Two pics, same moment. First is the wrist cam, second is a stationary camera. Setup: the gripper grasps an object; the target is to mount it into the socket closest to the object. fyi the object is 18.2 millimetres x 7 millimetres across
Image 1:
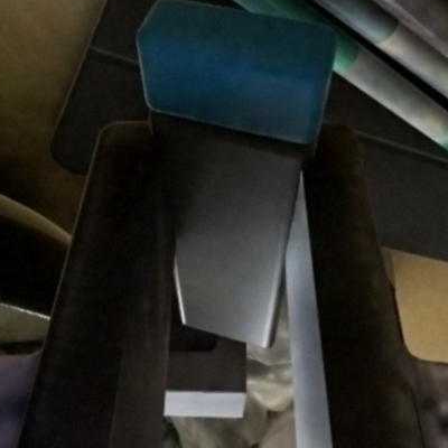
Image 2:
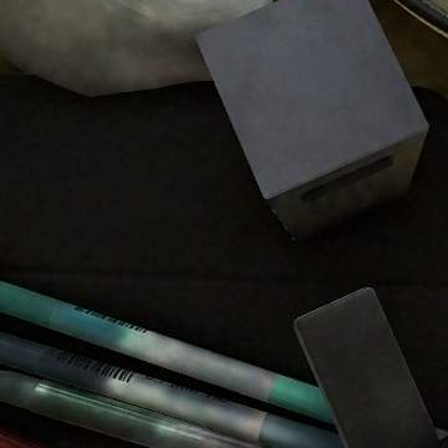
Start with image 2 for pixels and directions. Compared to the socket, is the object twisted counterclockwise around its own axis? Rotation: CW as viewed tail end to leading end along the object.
No
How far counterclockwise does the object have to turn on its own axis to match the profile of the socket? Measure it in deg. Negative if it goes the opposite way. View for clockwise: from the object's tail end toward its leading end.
+15
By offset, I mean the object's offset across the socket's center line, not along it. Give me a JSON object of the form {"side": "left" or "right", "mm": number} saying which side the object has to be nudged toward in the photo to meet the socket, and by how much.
{"side": "right", "mm": 14.4}
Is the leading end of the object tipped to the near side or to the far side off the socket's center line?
Near side
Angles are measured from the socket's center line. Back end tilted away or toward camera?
away
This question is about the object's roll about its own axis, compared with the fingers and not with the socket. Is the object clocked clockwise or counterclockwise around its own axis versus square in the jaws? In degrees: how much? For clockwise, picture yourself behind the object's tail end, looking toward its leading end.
Clockwise, 14 deg
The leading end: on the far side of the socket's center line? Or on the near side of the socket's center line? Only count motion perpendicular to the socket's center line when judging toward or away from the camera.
Near side
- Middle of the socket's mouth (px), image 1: (167, 323)
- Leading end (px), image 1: (229, 321)
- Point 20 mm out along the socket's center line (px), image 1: (159, 295)
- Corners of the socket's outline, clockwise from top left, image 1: (121, 296), (218, 298), (216, 352), (114, 349)
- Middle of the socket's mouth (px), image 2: (348, 179)
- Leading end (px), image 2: (331, 302)
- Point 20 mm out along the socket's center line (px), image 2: (384, 259)
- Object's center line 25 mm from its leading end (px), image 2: (379, 413)
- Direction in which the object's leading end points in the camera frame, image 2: [-0.40, -0.91, 0.09]
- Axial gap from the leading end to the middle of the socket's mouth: 24.2 mm
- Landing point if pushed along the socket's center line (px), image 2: (286, 200)
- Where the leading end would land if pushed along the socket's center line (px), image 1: (229, 351)
